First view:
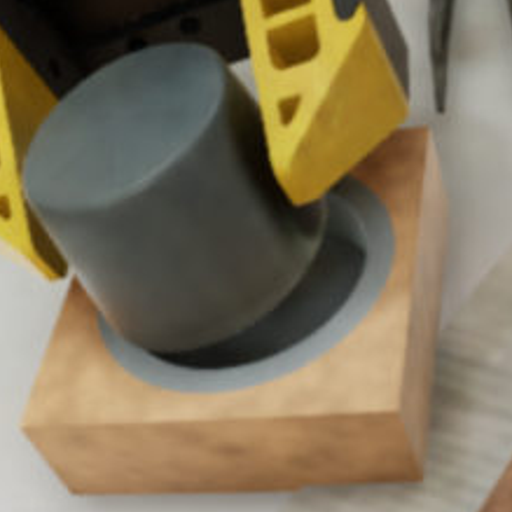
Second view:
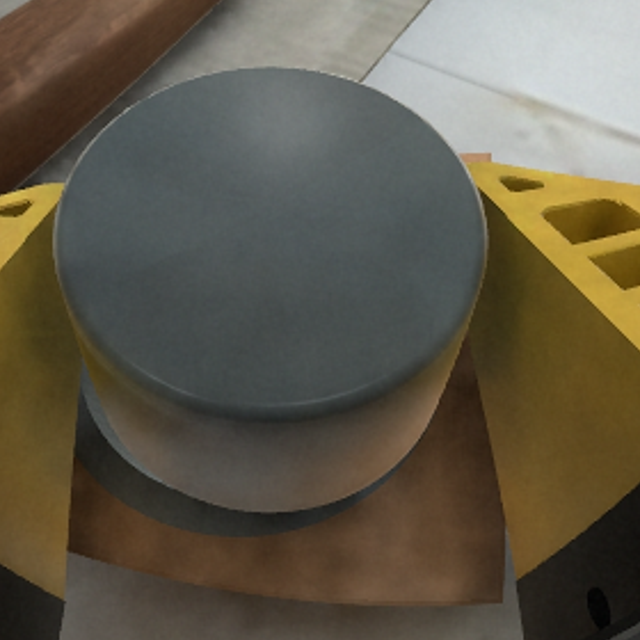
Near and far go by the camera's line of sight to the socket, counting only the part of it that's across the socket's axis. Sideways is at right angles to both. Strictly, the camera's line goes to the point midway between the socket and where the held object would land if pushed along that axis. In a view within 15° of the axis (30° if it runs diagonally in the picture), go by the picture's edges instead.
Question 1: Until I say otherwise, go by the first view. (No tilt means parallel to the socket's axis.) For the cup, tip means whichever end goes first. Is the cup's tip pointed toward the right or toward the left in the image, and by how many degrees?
Toward the right, 8.7°

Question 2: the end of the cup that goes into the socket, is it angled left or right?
right

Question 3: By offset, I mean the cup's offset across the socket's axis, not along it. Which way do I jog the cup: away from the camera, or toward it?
toward

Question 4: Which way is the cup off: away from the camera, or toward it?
away

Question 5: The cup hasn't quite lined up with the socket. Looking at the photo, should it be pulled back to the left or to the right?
It should be pulled back to the right.
